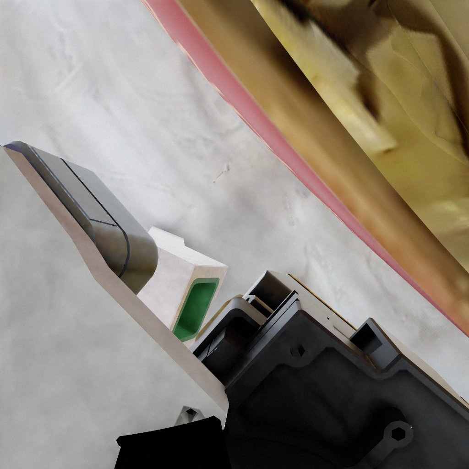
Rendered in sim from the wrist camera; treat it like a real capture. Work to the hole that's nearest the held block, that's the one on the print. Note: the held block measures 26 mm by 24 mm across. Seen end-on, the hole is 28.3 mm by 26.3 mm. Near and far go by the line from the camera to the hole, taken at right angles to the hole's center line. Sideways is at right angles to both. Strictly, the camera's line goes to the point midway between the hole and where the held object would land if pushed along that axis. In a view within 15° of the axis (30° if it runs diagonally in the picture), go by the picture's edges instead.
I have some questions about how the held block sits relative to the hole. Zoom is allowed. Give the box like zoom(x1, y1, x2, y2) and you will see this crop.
zoom(120, 240, 250, 370)
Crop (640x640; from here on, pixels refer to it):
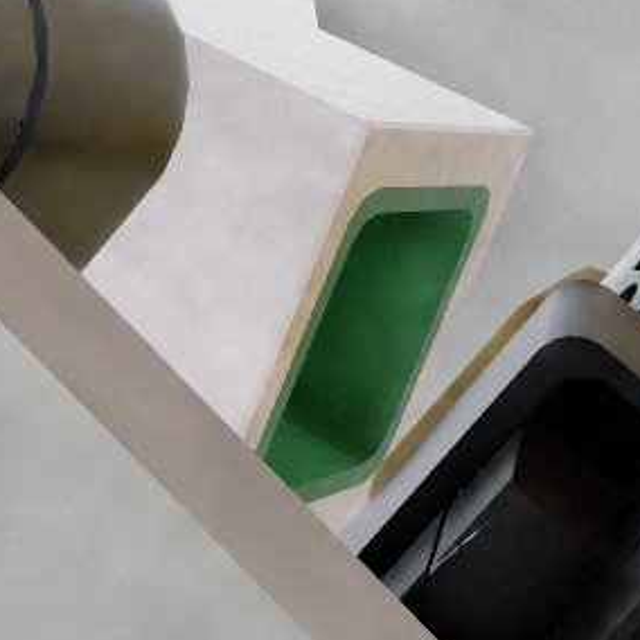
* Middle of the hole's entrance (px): (370, 346)
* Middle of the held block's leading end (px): (476, 367)
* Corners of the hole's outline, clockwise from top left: (364, 213), (480, 207), (376, 459), (245, 504)
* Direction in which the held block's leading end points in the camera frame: [-0.73, -0.66, 0.19]
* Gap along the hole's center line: 11.2 mm
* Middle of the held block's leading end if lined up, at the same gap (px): (468, 399)
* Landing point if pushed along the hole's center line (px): (377, 314)

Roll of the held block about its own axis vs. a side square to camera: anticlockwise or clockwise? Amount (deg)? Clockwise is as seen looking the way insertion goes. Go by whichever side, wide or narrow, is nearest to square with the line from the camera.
Anticlockwise, 19 degrees

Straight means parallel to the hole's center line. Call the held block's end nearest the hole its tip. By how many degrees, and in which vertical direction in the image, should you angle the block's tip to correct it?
16° down

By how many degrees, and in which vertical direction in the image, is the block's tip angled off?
16° up

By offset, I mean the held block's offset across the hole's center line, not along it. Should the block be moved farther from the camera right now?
Yes

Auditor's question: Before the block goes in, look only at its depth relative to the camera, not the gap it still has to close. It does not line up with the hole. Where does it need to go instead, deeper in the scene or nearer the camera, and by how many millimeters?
Deeper in the scene, 2.4 mm

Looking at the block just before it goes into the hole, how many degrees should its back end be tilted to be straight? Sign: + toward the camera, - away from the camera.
+14°
